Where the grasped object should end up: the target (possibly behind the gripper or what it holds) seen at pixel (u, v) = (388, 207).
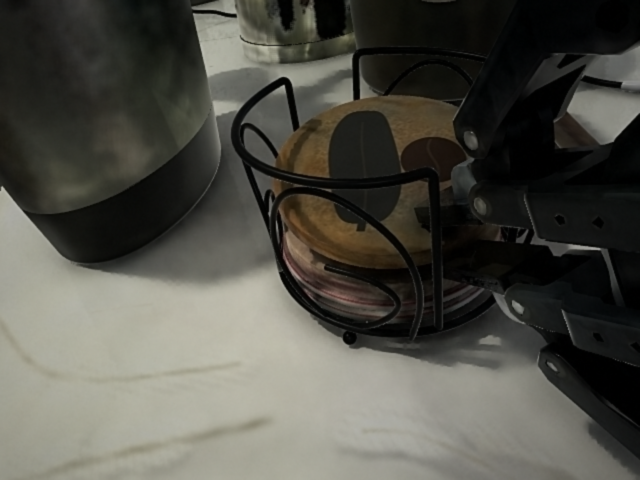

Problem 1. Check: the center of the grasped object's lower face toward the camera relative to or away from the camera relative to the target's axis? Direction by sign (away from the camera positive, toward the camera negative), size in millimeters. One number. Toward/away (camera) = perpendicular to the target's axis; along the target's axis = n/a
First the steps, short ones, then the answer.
Leading end at (387, 178), target at (388, 207)
Gap along the axis ≈ 15.8 mm
Pushed straight on, it lands at (388, 207)
Its miss has a component of 0.8 px away from the camera
Scale that way ≈ 1.24 px/mm
Offset = 0.8 / 1.24 = 0.6 mm
So: +0.6

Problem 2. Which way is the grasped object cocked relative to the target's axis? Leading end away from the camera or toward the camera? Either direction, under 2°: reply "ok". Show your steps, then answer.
If it were straight, the grasped object would be seen about 59° from end-on
It's seen about 47° from end-on
Its top leans 59 - 47 = 12° toward the camera, so its leading end points away from the camera
So: Away

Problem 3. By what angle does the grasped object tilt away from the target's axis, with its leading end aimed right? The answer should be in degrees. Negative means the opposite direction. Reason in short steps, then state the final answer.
Leading end at (387, 178)
10 mm back along its center line: (387, 160)
If it were straight, that would be at (386, 157)
The difference has a component of 0.6 px right
At about 2.36 px/mm, that's 0.6 / 2.36 = 0.3 mm
Its top leans asin(0.3 / 10) = 2° that way, so its leading end points left
So: -2
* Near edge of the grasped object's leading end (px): (389, 270)
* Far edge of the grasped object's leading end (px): (385, 110)
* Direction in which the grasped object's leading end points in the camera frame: [0.11, 0.64, 0.76]
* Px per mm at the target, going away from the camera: 1.2
